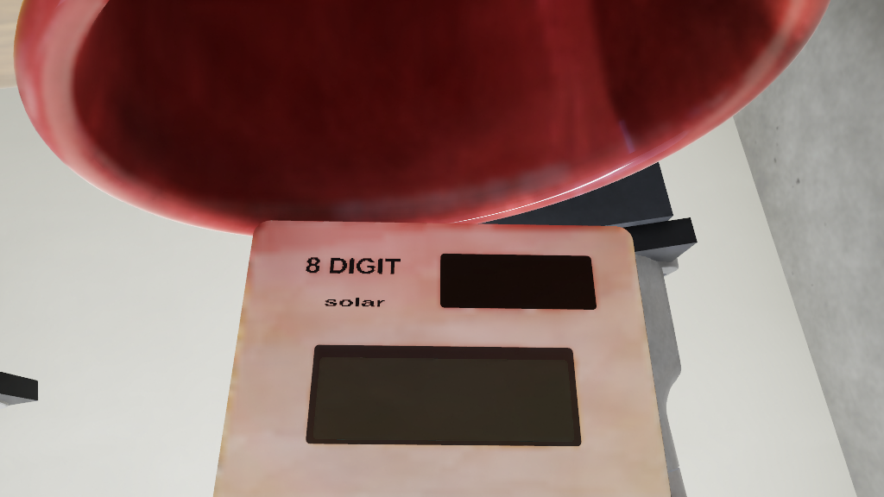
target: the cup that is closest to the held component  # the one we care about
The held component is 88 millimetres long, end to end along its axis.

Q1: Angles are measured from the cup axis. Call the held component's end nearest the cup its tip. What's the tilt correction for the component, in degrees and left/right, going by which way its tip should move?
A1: 9.8° left

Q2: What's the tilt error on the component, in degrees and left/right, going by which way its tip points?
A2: 9.8° right

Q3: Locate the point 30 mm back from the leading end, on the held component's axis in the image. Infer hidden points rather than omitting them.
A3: (442, 426)

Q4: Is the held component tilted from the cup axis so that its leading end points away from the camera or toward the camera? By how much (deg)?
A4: away, 14.6 degrees

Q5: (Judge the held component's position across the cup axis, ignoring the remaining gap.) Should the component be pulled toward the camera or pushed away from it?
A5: pulled

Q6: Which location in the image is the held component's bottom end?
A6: (447, 229)

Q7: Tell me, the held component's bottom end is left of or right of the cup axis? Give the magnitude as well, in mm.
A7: left, 2.1 mm

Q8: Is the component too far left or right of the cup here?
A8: left

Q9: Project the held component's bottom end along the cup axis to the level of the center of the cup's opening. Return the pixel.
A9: (440, 188)

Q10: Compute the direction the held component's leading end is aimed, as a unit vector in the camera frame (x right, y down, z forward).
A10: [0.03, -0.87, 0.50]

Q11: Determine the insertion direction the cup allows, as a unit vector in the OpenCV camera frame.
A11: [-0.17, -0.95, 0.28]

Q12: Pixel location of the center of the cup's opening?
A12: (443, 122)
